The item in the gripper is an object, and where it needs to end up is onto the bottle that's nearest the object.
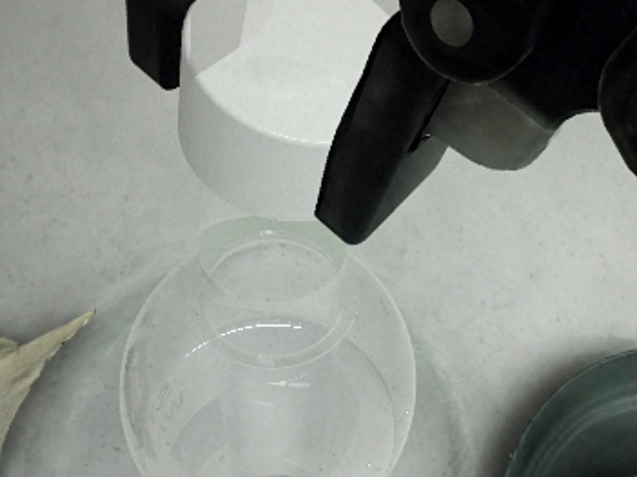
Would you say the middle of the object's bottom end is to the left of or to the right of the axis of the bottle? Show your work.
Bottom at (284, 134), bottle at (274, 285)
Gap along the axis ≈ 42.1 mm
Pushed straight on, it lands at (281, 278)
Its miss has a component of 6.3 px to the right
Scale that way ≈ 5.29 px/mm
Offset = 6.3 / 5.29 = 1.2 mm
Answer: right
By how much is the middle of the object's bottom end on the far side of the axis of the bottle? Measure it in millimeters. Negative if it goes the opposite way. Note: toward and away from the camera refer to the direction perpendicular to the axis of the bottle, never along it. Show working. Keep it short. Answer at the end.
Bottom at (284, 134), bottle at (274, 285)
Gap along the axis ≈ 42.1 mm
Pushed straight on, it lands at (281, 278)
Its miss has a component of 7.6 px further from the camera
Scale that way ≈ 4.5 px/mm
Offset = 7.6 / 4.5 = 1.7 mm
Answer: 1.7
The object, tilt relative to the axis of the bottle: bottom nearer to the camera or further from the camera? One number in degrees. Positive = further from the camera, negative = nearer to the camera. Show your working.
If it were straight, the object would be seen about 41° from end-on
It's seen about 39° from end-on
Its upper end leans 41 - 39 = 2° nearer to the camera, so its bottom points further from the camera
Answer: 2
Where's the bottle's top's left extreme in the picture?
(184, 284)
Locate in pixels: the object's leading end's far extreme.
(286, 57)
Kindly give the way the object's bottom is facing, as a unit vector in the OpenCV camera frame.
[-0.31, 0.45, 0.84]
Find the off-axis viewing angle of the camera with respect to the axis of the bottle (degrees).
29
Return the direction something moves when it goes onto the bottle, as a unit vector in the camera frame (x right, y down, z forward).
[-0.19, 0.50, 0.85]
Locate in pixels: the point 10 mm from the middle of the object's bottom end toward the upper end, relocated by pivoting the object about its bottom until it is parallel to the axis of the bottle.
(286, 85)
